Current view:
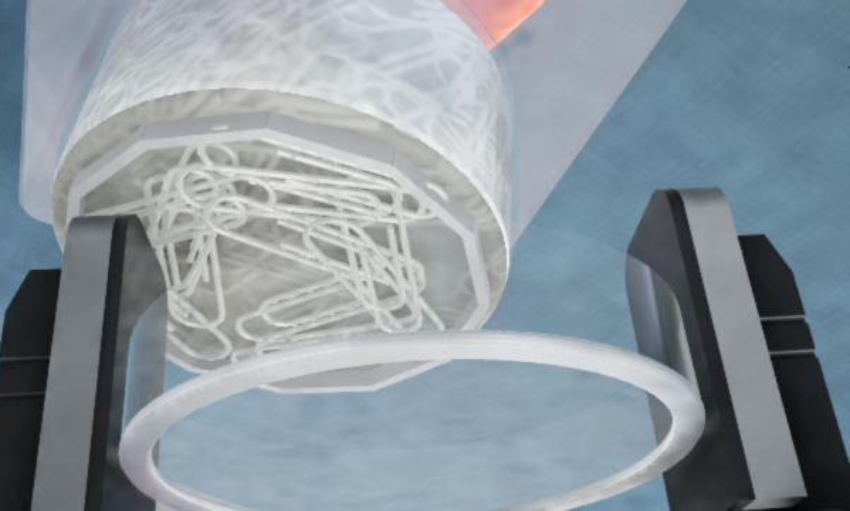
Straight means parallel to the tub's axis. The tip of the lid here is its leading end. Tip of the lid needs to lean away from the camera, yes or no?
Yes

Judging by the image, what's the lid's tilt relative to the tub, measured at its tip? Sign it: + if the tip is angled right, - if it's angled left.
-9°

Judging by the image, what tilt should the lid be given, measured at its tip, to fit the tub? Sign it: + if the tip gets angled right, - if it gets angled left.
9°

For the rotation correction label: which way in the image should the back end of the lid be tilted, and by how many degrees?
Left, 9°

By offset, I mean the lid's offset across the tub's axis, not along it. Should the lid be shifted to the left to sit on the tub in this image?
Yes

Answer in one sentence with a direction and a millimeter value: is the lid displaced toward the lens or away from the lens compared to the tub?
It is displaced 7.0 mm toward the lens.

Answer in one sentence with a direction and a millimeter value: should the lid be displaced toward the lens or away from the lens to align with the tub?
It should be displaced 7.0 mm away from the lens.

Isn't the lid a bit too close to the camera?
Yes
